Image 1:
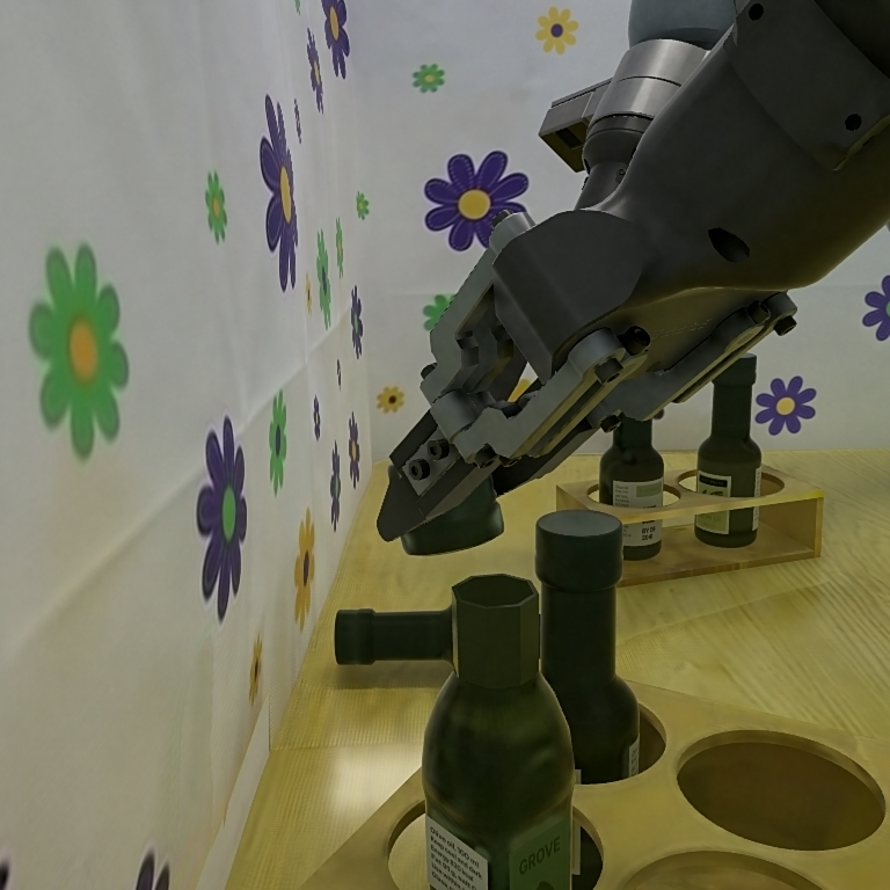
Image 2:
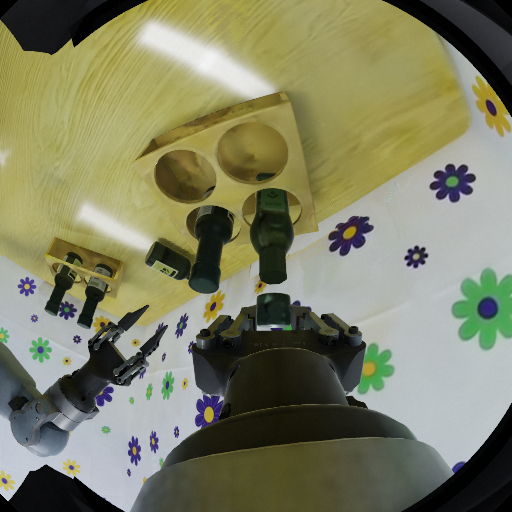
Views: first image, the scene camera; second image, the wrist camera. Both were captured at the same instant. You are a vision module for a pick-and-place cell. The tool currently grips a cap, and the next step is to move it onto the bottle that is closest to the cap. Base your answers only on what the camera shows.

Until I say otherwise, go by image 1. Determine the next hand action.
Tilt the cap's back end 11° right and 11° toward the camera, pivoting on its leading end. Move the cap 11.4 mm right and 10.3 mm toward the camera. Then push it straight on.
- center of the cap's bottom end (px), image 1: (455, 544)
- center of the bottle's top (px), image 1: (494, 590)
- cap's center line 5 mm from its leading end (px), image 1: (451, 528)
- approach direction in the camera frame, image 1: [0.03, 0.97, 0.25]
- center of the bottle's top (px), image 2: (273, 277)
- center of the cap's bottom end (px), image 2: (273, 295)
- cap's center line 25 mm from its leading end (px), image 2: (273, 322)
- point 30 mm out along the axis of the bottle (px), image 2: (274, 306)
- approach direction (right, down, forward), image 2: [0.02, -0.78, 0.63]
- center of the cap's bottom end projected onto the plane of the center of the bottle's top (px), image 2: (273, 286)
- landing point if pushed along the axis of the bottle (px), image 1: (456, 577)

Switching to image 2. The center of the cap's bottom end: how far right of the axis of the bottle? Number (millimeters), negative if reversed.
-0.3
